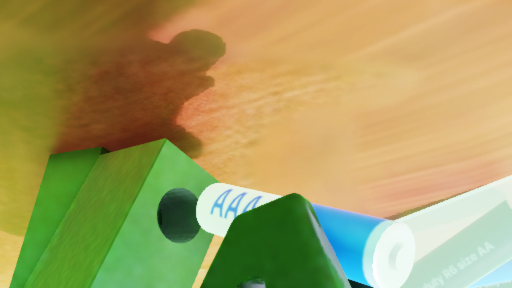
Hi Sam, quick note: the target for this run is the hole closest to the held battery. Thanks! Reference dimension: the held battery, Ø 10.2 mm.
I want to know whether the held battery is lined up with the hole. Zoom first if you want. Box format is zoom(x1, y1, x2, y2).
zoom(100, 118, 270, 288)
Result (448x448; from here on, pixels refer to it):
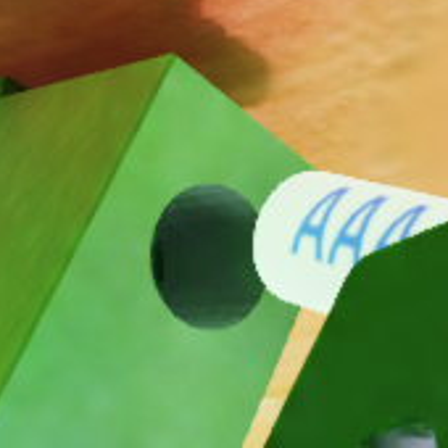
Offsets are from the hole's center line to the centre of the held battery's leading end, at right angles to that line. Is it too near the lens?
Yes
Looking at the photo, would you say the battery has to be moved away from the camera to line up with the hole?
Yes
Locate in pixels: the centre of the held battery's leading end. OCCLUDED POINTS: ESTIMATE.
[304, 236]
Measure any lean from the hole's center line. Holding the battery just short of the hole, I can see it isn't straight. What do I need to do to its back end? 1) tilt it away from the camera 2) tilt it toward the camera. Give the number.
1
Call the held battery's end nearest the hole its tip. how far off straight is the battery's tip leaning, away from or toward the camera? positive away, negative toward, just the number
+3°
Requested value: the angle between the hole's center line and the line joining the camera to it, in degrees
36
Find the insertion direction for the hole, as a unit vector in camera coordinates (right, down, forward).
[-0.69, 0.14, 0.71]
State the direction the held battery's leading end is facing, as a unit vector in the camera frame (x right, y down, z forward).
[-0.65, -0.08, 0.76]
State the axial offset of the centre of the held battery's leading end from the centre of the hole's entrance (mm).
18
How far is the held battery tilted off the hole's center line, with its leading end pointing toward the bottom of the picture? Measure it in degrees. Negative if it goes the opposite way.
-13
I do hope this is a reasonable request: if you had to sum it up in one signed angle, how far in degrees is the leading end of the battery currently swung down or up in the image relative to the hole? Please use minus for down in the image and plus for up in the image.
+13°
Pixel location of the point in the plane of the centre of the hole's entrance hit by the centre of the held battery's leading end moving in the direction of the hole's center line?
[171, 249]
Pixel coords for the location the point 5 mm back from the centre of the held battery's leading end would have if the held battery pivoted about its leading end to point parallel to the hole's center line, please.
[347, 231]
